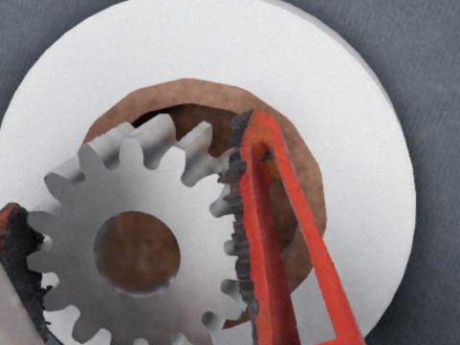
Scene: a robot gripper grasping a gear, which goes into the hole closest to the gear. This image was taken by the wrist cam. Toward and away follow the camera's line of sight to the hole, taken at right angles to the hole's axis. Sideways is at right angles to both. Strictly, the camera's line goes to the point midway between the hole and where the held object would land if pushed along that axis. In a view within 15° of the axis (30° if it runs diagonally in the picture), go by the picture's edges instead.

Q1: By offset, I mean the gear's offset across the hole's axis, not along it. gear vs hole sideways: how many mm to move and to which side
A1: 3 mm, right
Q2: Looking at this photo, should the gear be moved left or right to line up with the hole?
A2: It should be moved right.
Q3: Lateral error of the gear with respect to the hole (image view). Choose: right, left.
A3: Left
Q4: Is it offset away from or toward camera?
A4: Toward
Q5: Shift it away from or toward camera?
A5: Away
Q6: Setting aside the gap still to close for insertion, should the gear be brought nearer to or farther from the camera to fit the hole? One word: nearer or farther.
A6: farther
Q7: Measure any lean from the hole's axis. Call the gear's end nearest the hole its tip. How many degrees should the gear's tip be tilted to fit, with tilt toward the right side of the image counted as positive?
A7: -3°
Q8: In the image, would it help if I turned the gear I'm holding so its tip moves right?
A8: No
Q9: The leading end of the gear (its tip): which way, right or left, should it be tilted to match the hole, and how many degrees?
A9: Left, 3°
